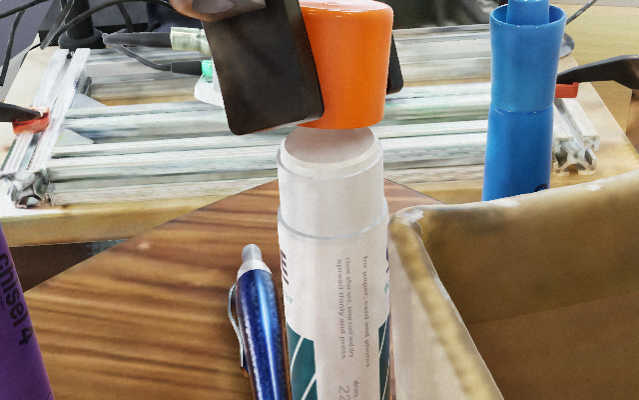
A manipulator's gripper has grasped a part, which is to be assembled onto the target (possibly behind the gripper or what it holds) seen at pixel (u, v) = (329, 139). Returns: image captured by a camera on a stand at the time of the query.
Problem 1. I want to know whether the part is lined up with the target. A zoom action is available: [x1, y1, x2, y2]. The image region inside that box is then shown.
[230, 0, 480, 250]
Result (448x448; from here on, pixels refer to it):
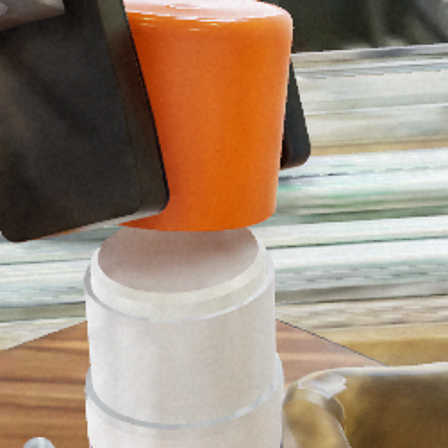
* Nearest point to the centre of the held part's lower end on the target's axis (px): [175, 213]
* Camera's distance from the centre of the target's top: 21.9 cm
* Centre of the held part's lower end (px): [168, 204]
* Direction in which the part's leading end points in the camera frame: [-0.06, 0.94, 0.33]
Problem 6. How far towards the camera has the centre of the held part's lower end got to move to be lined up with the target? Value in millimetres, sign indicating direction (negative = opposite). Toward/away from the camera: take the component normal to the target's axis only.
2.6
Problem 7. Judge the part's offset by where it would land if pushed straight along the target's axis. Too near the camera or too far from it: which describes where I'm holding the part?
Too far from it.
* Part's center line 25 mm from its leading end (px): [181, 6]
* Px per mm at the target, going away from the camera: 3.7
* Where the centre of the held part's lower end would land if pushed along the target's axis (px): [170, 240]
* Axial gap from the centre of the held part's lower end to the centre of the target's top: 5.3 mm
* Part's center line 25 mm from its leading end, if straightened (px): [156, 17]
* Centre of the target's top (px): [177, 249]
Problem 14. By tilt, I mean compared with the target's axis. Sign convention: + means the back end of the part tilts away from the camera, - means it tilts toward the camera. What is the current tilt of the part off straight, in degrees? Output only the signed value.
+13
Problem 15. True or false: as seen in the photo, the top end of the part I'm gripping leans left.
False
